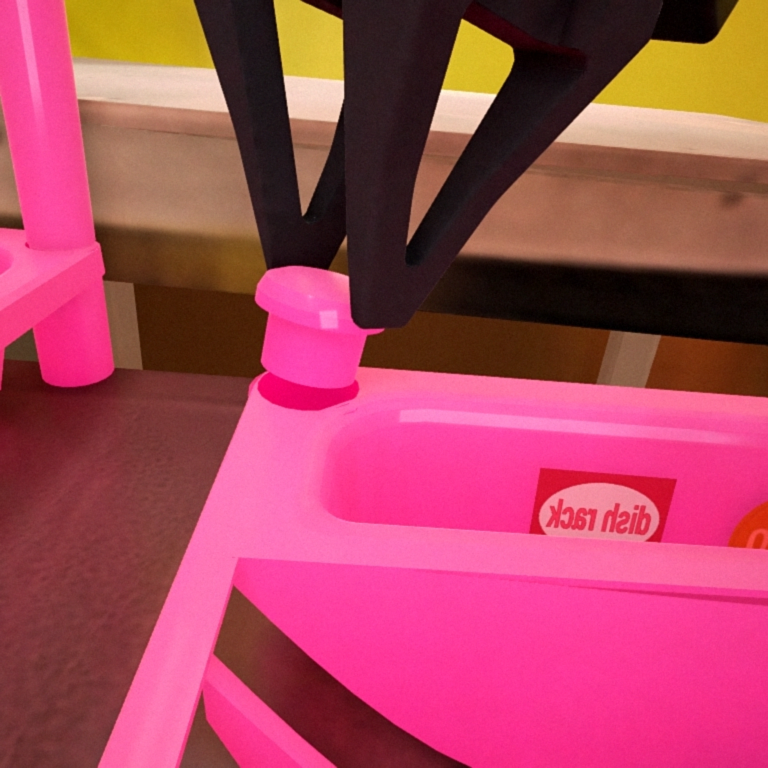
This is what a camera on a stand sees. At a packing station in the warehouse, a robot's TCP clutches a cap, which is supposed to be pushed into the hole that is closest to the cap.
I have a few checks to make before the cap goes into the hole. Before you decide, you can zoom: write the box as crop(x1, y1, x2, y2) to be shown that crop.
crop(180, 220, 400, 440)
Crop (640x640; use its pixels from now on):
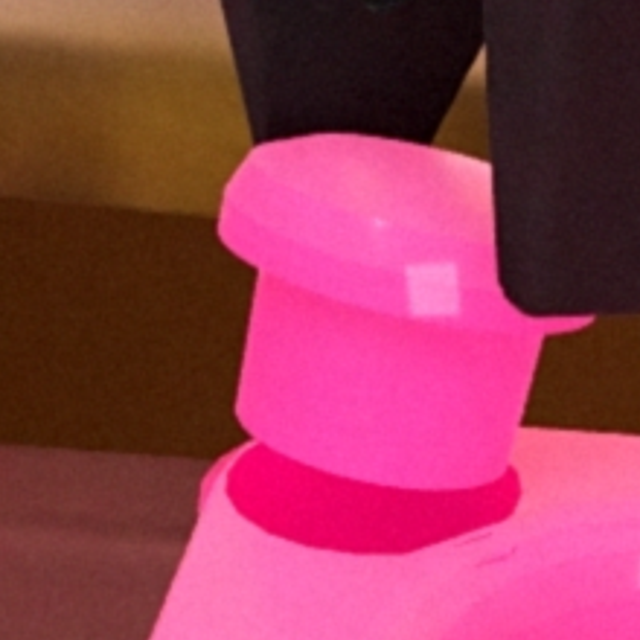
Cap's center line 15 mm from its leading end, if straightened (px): (378,257)
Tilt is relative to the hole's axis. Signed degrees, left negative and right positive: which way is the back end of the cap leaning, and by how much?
+10°
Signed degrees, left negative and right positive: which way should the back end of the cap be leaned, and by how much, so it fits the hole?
-10°
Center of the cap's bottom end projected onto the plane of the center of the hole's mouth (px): (372,484)
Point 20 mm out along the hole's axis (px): (381,252)
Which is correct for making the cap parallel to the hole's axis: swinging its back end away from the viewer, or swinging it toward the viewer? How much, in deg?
7 degrees toward
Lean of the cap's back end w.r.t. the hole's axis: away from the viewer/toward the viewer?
Away
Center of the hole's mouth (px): (375,484)
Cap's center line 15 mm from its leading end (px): (413,254)
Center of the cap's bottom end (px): (374,433)
